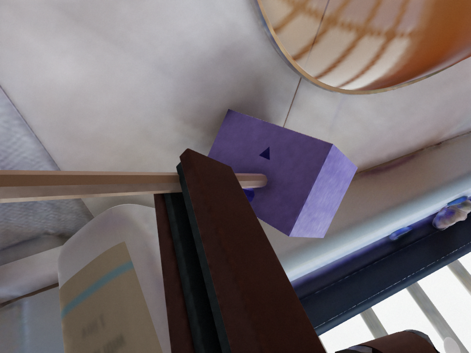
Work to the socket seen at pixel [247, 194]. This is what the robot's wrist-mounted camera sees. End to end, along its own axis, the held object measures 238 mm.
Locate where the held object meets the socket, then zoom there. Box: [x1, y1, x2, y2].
[210, 140, 310, 240]
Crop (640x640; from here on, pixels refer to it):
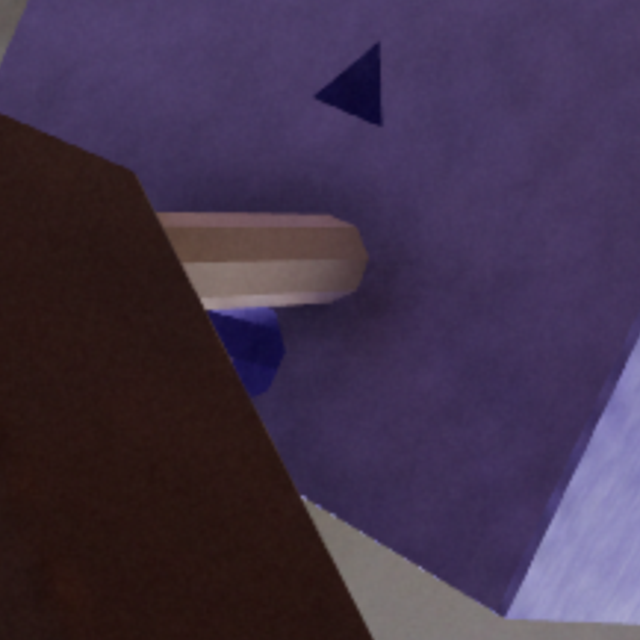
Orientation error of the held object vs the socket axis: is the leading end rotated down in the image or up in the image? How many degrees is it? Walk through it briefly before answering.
Leading end at [329, 258]
10 mm back along its center line: [266, 260]
If it were straight, that would be at [262, 234]
The difference has a component of 23.2 px down in the image
At about 13.74 px/mm, that's 23.2 / 13.74 = 1.7 mm
Its rear end leans asin(1.7 / 10) = 10° that way, so its leading end points up in the image
So: up, 10°
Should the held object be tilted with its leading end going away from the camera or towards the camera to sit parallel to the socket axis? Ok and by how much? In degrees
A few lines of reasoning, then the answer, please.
Leading end at [329, 258]
10 mm back along its center line: [266, 260]
If it were straight, that would be at [262, 234]
The difference has a component of 10.1 px towards the camera
At about 11.55 px/mm, that's 10.1 / 11.55 = 0.9 mm
Its rear end leans asin(0.9 / 10) = 5° that way, so its leading end points away from the camera
So: towards, 5°
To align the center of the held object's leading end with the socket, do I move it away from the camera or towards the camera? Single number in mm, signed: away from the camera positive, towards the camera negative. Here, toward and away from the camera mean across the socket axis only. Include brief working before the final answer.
Leading end at [329, 258], socket at [237, 350]
Gap along the axis ≈ 3.5 mm
Pushed straight in, it lands at [350, 266]
Its miss has a component of 84.2 px towards the camera
Scale that way ≈ 10.69 px/mm
Offset = 84.2 / 10.69 = 7.9 mm
So: +7.9
